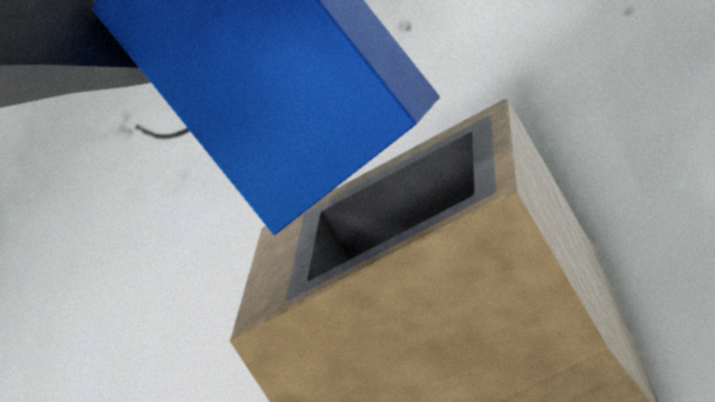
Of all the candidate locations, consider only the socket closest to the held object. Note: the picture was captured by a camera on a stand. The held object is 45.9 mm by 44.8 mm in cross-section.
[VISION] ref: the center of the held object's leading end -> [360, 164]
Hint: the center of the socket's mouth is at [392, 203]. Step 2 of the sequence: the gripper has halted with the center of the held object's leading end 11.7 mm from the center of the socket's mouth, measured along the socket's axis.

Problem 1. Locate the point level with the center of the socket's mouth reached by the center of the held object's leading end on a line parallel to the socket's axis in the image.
[383, 202]
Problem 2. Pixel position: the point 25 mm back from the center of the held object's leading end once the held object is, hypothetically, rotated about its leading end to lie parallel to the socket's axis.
[309, 80]
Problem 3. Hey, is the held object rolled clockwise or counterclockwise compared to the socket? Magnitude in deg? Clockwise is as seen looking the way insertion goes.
0°
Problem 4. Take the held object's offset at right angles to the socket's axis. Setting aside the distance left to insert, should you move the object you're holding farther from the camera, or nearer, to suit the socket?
Nearer
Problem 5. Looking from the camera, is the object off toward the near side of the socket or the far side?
Far side
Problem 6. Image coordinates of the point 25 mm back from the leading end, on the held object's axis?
[297, 85]
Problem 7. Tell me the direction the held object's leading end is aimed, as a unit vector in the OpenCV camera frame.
[0.62, 0.78, 0.05]
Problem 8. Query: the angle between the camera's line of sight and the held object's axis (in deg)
88
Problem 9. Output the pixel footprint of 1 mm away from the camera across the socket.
1.2
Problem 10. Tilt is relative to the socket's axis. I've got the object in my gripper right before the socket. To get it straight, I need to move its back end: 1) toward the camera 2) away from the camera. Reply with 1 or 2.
1
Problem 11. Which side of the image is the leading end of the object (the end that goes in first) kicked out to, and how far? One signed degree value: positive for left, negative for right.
-7°
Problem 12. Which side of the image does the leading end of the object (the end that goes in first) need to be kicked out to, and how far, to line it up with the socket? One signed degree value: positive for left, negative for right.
7°
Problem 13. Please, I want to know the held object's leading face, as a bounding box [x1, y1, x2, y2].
[272, 96, 441, 236]
